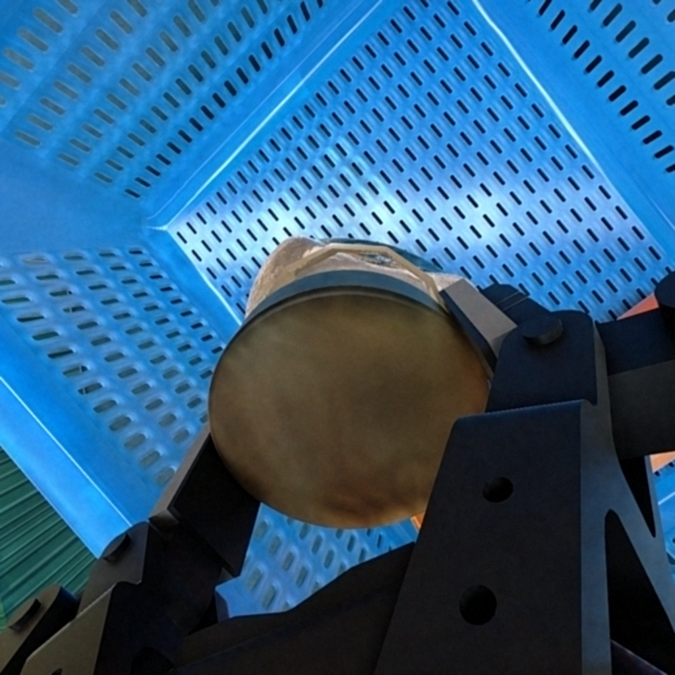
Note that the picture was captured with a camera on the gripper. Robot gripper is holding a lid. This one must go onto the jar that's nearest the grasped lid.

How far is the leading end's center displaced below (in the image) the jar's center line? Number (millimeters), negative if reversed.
+10
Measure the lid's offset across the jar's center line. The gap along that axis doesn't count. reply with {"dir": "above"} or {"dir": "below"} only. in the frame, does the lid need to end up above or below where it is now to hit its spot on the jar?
{"dir": "above"}
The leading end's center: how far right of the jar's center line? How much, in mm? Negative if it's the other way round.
0
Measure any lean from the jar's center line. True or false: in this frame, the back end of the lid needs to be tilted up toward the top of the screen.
True
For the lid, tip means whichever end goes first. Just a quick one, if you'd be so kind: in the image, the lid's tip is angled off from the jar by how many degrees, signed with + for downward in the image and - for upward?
-15°
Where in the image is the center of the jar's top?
(350,346)
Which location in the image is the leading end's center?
(348,388)
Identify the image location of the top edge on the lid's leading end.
(348,268)
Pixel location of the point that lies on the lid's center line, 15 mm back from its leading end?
(348,420)
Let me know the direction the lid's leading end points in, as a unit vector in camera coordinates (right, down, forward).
[0.03, -0.38, 0.93]
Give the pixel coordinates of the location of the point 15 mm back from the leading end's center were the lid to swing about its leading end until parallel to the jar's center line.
(341,404)
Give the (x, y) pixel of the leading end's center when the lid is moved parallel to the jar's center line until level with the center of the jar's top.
(351,381)
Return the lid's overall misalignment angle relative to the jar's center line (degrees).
16°
